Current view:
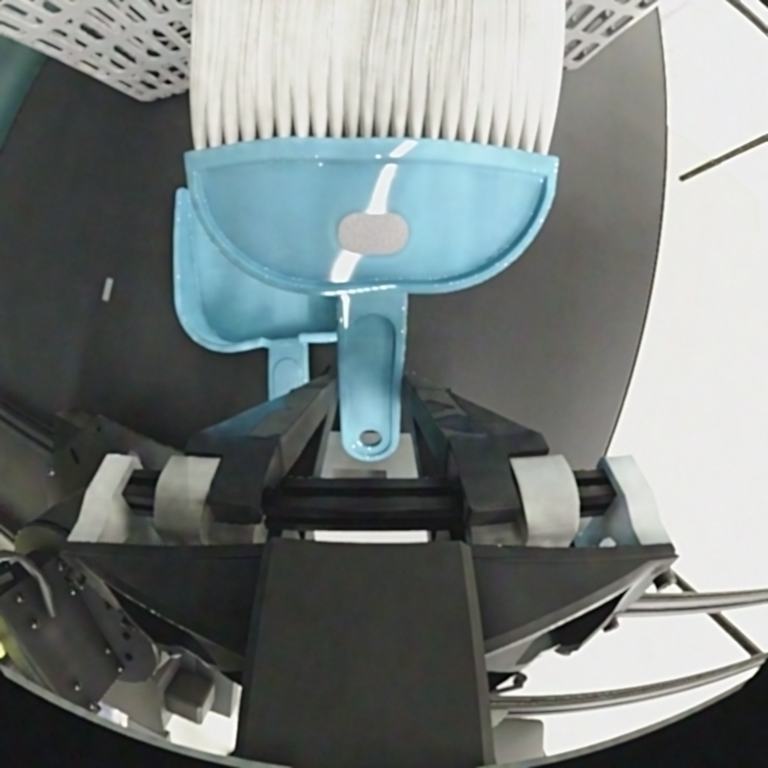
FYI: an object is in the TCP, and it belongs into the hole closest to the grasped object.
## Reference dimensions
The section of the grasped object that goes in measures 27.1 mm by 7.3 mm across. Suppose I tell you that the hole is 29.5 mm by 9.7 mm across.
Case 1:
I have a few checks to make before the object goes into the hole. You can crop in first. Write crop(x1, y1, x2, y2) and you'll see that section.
crop(220, 250, 530, 560)
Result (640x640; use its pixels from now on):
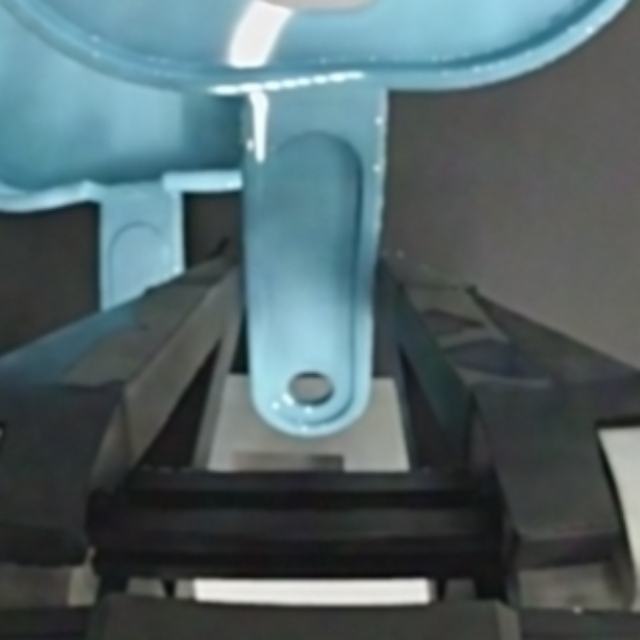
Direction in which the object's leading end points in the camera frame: [-0.04, 0.82, 0.57]
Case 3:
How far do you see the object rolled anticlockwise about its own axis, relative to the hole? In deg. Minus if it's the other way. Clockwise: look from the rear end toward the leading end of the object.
1
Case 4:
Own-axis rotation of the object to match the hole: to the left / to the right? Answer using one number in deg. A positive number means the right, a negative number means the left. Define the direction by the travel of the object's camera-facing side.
-1
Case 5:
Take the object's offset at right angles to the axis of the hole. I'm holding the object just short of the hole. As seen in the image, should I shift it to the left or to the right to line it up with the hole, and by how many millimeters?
To the left, 5.5 mm
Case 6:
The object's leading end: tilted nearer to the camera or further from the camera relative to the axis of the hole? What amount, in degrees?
4° further
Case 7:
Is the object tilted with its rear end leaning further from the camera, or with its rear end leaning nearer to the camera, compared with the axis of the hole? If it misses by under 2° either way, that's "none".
Nearer
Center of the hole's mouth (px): [285, 465]
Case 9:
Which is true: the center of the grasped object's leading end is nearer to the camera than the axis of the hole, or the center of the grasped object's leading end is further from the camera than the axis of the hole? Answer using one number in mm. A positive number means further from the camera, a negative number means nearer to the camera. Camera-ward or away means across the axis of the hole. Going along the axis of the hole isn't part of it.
-0.5
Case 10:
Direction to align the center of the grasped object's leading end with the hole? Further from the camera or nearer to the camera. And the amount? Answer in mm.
0.5 mm further
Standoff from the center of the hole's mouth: 13.5 mm
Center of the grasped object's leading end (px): [308, 427]
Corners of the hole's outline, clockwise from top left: [228, 450], [344, 453], [344, 480], [224, 476]
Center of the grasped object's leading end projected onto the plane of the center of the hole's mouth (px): [307, 467]
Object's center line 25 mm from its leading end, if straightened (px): [309, 341]
